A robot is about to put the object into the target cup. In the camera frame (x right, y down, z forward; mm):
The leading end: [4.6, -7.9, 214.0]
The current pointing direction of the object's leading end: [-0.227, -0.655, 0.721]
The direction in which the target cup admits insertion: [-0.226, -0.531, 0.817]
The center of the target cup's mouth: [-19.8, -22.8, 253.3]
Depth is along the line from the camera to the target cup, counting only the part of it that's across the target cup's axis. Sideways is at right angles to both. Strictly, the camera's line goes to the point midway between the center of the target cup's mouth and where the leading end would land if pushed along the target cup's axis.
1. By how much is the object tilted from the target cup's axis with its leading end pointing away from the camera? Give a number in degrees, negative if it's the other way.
-9
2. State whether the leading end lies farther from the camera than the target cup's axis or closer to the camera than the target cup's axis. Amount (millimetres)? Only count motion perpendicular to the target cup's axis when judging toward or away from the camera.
Closer, 4 mm
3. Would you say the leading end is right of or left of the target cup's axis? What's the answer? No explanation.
Right
